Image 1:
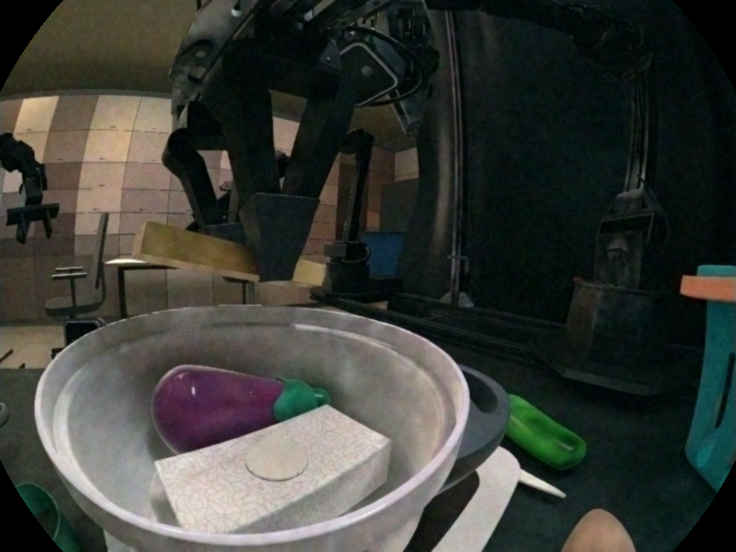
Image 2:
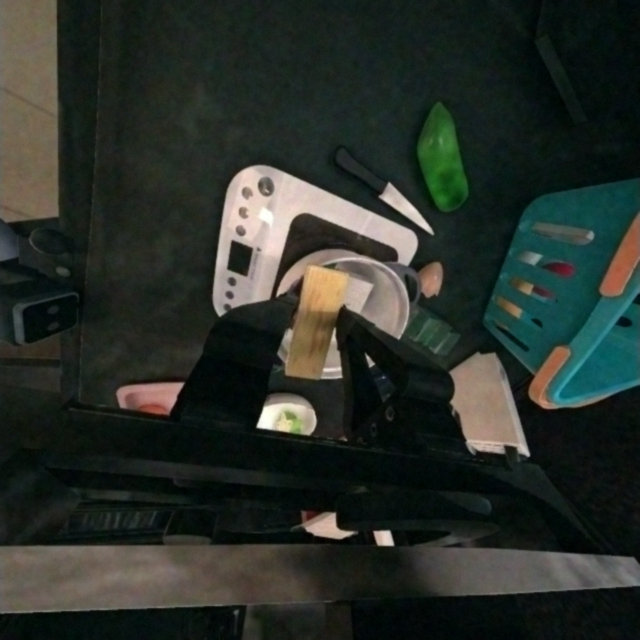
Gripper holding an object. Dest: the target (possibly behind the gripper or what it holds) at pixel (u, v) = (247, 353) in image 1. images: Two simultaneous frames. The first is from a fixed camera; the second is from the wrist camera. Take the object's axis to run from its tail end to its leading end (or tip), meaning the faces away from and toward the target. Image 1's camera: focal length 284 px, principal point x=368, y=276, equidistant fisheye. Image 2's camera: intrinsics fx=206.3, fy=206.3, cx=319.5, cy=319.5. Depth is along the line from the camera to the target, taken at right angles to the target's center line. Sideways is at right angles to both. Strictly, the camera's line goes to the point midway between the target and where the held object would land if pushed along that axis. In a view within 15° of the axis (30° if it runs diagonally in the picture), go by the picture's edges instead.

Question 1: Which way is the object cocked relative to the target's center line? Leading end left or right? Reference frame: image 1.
left
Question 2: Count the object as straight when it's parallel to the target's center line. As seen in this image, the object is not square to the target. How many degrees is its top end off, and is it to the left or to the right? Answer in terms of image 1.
7 degrees, to the right
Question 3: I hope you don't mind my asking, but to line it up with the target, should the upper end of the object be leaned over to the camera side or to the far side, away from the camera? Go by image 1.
Camera side
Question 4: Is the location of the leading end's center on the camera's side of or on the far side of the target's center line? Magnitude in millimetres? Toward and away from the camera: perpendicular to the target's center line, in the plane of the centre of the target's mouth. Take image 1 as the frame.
far side, 33.9 mm
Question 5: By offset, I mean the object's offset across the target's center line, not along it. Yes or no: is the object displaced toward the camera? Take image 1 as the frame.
No
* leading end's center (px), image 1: x=231, y=274
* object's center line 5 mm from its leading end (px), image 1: x=232, y=261
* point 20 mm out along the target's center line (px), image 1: x=244, y=282
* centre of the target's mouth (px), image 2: x=343, y=328
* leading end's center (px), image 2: x=313, y=322
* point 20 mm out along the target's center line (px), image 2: x=350, y=342
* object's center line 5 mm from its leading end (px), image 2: x=314, y=325
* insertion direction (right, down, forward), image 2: [-0.19, -0.52, 0.83]
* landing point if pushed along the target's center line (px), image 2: x=309, y=309
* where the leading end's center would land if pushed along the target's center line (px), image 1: x=232, y=322
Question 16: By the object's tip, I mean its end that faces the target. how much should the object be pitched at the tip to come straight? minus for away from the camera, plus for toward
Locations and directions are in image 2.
+13°
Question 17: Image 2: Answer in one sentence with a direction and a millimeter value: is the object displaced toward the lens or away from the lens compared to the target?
It is displaced 28.3 mm toward the lens.
